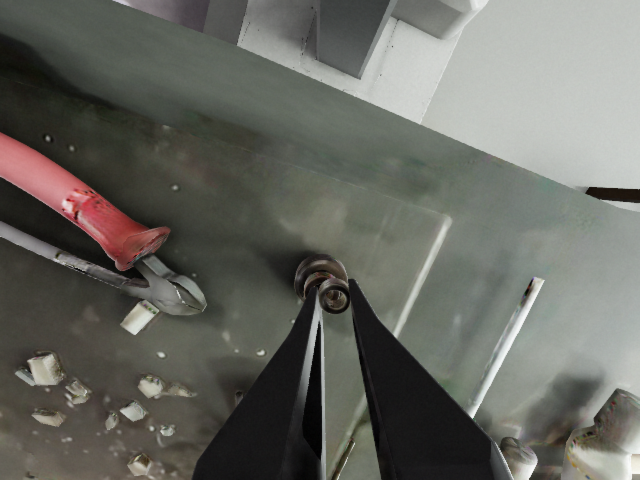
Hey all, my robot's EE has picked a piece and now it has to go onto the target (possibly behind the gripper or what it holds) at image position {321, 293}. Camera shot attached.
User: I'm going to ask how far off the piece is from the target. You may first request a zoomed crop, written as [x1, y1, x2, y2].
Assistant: [290, 240, 390, 340]
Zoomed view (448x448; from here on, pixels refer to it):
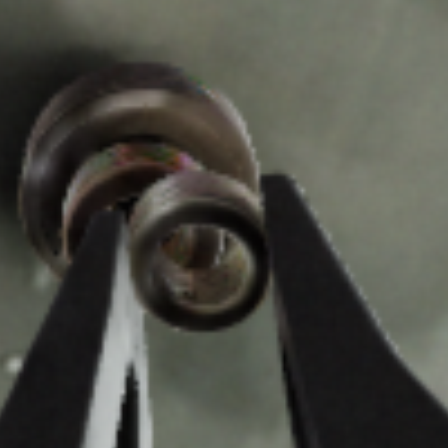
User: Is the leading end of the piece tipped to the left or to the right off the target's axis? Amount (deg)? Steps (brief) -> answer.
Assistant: Leading end at [198, 231]
10 mm back along its center line: [199, 276]
If it were straight, that would be at [205, 276]
The difference has a component of 5.9 px to the left
At about 9.5 px/mm, that's 5.9 / 9.5 = 0.6 mm
Its back end leans asin(0.6 / 10) = 3° that way, so its leading end points to the right
Answer: 3° right
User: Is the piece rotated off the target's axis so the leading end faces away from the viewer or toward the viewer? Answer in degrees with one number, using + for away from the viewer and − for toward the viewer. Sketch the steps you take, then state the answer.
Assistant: If it were straight, the piece would be seen about 28° from end-on
It's seen about 27° from end-on
Its back end leans 28 - 27 = 1° toward the viewer, so its leading end points away from the viewer
Answer: 1
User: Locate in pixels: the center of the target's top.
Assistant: [143, 241]
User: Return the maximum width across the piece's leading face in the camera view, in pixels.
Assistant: 141
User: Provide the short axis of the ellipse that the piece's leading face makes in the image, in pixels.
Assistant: 126
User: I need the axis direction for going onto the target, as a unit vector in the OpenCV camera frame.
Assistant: [-0.02, -0.27, 0.96]
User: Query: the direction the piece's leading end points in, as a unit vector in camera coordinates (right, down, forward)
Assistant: [0.05, -0.26, 0.96]
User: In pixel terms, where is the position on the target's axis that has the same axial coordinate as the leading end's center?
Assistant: [143, 250]
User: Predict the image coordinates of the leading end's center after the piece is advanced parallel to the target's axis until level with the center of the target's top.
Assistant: [197, 222]
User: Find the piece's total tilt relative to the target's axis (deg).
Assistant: 4
